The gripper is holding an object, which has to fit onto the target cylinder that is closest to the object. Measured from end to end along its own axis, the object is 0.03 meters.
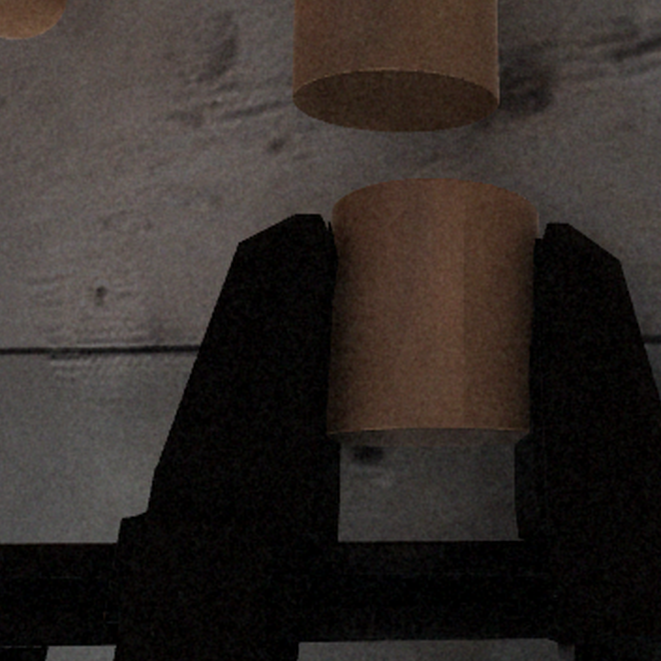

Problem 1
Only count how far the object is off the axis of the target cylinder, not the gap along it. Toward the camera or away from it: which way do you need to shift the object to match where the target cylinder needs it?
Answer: Toward

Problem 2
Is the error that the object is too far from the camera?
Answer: Yes

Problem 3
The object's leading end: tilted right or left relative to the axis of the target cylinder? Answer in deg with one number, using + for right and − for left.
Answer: 1

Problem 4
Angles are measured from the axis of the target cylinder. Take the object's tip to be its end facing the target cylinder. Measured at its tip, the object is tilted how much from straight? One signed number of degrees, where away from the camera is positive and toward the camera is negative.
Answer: +10°

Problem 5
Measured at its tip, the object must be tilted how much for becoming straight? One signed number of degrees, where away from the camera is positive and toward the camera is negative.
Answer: -10°
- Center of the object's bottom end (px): [436, 216]
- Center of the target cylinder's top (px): [397, 106]
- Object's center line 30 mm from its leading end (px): [432, 436]
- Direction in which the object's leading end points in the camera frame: [-0.02, -0.94, 0.33]
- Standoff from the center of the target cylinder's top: 15 mm
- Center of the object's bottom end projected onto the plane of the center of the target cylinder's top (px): [436, 111]
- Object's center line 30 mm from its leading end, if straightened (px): [435, 436]
